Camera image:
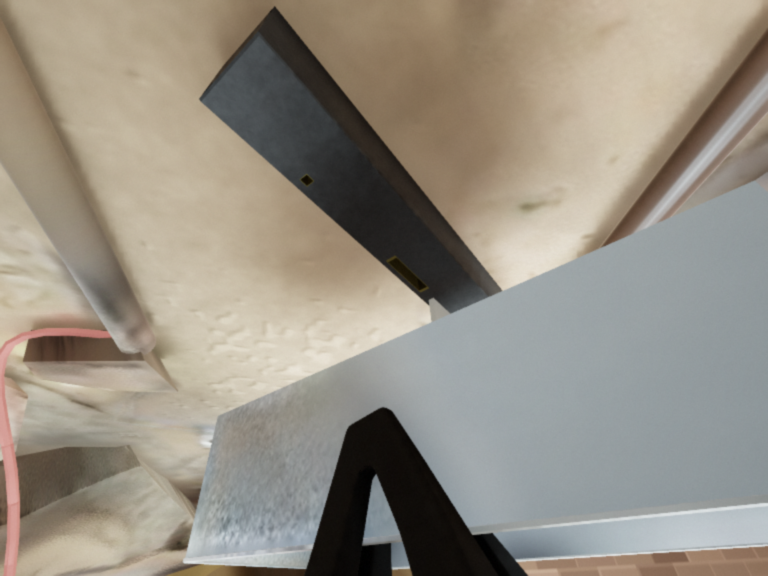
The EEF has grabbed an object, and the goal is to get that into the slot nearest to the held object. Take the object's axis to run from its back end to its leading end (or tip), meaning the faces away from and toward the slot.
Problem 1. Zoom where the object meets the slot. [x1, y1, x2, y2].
[220, 130, 580, 490]
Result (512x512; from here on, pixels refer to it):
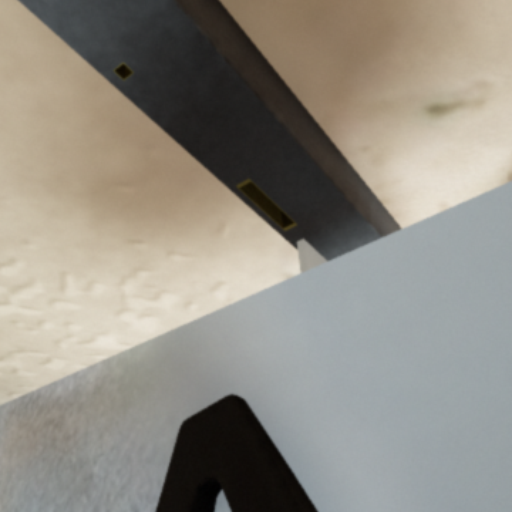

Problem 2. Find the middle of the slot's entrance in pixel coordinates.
[268, 206]

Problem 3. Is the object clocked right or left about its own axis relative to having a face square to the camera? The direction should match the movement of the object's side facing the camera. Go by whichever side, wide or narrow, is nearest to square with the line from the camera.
Left

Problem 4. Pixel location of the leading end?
[318, 257]

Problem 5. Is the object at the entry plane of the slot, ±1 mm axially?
No

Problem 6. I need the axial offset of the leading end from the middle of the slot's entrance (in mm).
12.6

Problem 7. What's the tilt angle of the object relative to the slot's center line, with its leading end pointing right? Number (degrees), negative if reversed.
+1

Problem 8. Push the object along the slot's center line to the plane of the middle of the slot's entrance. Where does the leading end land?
[313, 229]

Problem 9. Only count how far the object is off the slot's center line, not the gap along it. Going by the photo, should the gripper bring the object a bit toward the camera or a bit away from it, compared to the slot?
A bit toward the camera, 15.6 mm.

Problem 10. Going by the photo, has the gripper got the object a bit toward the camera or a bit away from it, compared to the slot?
A bit away from the camera, 15.6 mm.

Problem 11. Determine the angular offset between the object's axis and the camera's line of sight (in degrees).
54
